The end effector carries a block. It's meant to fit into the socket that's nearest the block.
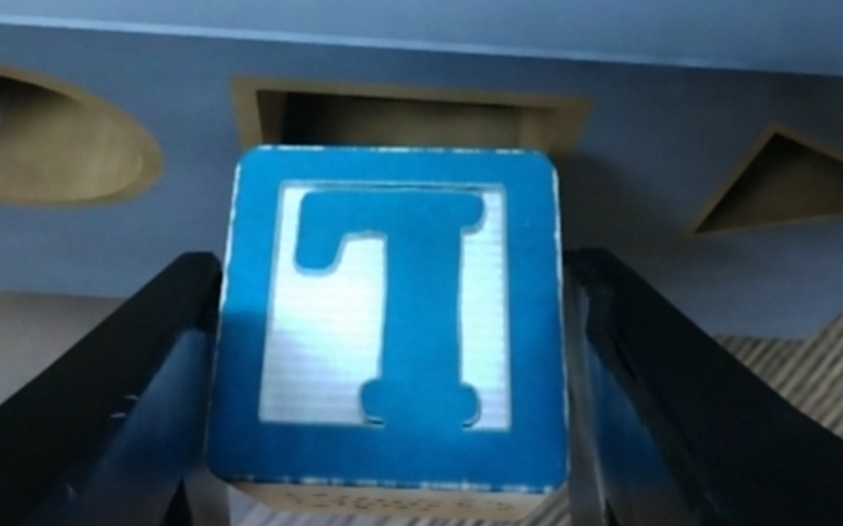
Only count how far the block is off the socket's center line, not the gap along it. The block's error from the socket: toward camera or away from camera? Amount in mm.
Toward camera, 4.1 mm.

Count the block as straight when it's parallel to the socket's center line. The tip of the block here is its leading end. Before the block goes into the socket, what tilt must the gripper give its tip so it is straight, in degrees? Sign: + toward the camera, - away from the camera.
-3.3°

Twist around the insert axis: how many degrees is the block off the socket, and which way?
4.6°, counterclockwise
